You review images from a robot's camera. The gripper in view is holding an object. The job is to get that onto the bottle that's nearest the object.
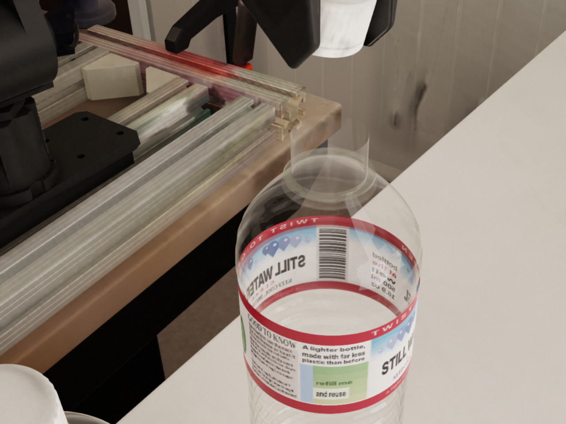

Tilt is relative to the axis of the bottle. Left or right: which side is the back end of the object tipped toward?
Right
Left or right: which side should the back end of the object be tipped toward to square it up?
Left
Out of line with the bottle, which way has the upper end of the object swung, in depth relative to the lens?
Toward the lens
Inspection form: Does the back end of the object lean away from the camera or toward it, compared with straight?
The back end leans 5.1° toward the camera.
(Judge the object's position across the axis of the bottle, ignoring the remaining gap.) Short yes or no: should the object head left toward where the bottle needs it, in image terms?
No
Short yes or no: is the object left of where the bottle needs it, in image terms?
Yes
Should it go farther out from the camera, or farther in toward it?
Farther in toward the camera, 2.1 mm.
